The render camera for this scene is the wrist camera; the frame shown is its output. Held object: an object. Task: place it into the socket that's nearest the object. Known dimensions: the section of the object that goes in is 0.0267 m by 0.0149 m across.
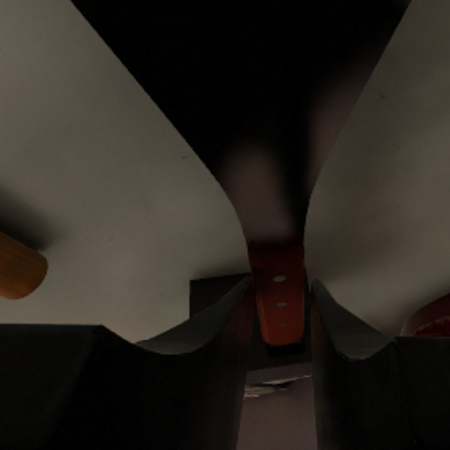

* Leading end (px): (282, 334)
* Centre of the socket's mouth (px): (285, 343)
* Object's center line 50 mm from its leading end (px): (280, 307)
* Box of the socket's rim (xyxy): [265, 329, 306, 357]
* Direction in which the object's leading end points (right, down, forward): [-0.01, 0.49, 0.87]
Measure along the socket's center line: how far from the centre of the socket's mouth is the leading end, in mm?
Unclear from nearly end-on: probably 3 to 29 mm. A look from the side would help.
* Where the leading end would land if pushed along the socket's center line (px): (283, 339)
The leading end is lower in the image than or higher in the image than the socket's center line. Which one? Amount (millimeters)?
Higher, 2.9 mm
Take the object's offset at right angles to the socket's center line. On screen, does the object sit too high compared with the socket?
Yes
